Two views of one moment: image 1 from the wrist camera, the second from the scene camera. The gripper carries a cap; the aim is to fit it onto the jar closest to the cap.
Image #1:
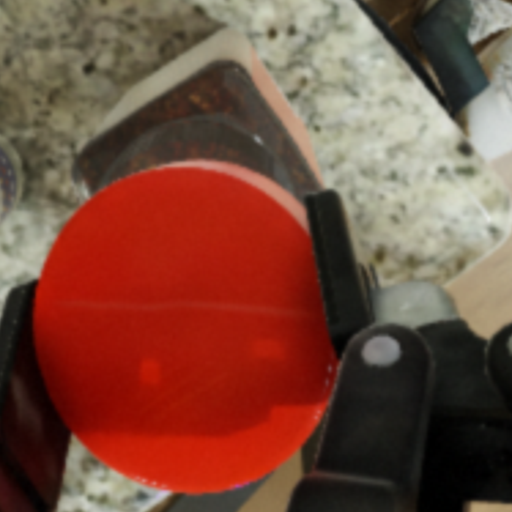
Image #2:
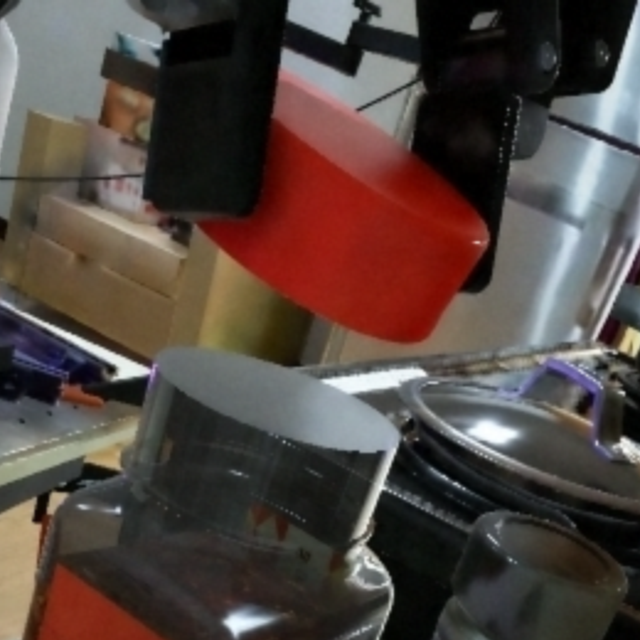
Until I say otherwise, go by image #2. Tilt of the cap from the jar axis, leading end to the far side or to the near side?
far side
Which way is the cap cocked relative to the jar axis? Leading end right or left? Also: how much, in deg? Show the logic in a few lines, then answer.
Leading end at [303, 255]
20 mm back along its center line: [359, 158]
If it were straight, that would be at [337, 144]
The difference has a component of 25.0 px right
At about 5.72 px/mm, that's 25.0 / 5.72 = 4.4 mm
Its back end leans asin(4.4 / 20) = 13° that way, so its leading end points left
So: left, 13°
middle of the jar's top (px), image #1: [192, 247]
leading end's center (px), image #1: [202, 301]
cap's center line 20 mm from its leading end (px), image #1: [180, 324]
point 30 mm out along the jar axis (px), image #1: [183, 303]
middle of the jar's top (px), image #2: [280, 395]
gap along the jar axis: 26.7 mm
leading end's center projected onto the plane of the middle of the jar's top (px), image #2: [262, 389]
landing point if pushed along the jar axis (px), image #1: [208, 252]
